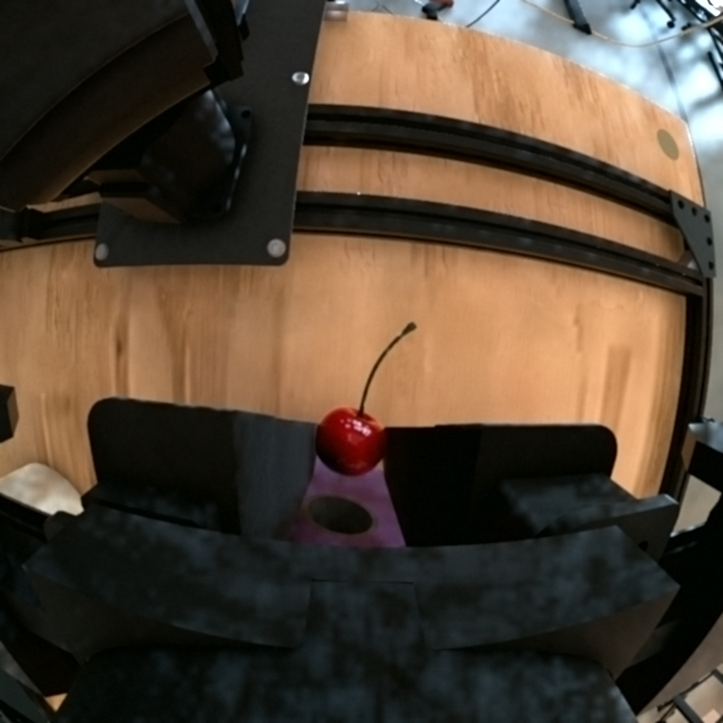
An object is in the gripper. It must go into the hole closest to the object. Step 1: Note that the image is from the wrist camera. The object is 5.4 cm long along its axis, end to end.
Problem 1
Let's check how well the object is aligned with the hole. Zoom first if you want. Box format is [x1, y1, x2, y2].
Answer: [190, 260, 540, 610]
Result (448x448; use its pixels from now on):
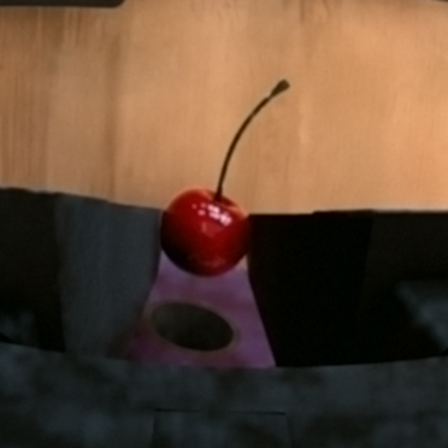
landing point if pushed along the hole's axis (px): (174, 326)
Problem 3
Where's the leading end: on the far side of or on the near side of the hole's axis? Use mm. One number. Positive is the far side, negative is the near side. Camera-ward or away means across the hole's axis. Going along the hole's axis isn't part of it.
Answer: -3
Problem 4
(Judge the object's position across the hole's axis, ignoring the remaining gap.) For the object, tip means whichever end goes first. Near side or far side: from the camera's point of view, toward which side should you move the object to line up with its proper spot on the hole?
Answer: Far side
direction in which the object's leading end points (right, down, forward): [-0.41, 0.91, 0.09]
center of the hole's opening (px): (191, 325)
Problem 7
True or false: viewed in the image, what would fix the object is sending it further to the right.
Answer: True
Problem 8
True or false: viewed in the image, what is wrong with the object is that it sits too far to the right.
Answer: False
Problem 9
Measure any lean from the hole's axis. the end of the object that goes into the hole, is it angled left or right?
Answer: left
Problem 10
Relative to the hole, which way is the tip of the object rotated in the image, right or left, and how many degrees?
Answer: Left, 11.2 degrees
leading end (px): (188, 267)
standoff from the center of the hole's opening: 18 mm
